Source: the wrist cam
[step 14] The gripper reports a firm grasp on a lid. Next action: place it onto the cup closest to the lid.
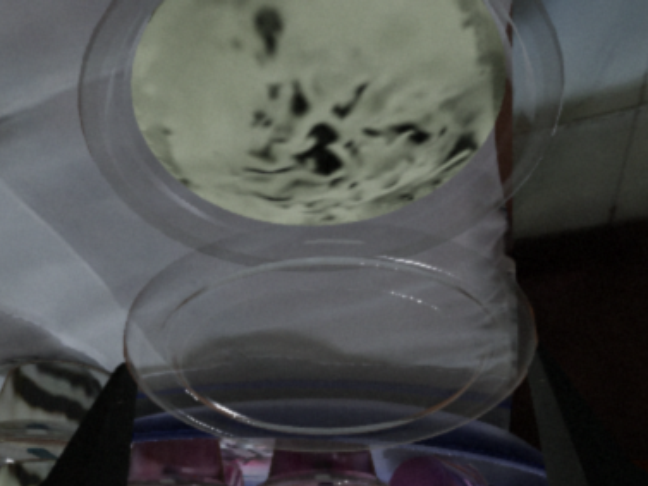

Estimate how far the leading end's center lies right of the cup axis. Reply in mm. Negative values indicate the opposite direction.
0.4
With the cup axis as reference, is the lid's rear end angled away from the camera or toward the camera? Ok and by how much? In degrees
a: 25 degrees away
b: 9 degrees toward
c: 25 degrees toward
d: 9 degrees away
b
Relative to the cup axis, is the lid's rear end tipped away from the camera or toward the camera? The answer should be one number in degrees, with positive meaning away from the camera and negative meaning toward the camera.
-9
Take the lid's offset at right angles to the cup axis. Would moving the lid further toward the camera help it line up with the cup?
Yes
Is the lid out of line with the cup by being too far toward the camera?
No
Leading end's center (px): (326, 360)
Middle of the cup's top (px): (317, 156)
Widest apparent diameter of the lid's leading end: 408 px
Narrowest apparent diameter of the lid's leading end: 217 px
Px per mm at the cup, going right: 5.7
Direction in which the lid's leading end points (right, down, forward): [0.02, -0.83, 0.56]
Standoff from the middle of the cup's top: 25.5 mm
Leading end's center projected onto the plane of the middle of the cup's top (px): (322, 255)
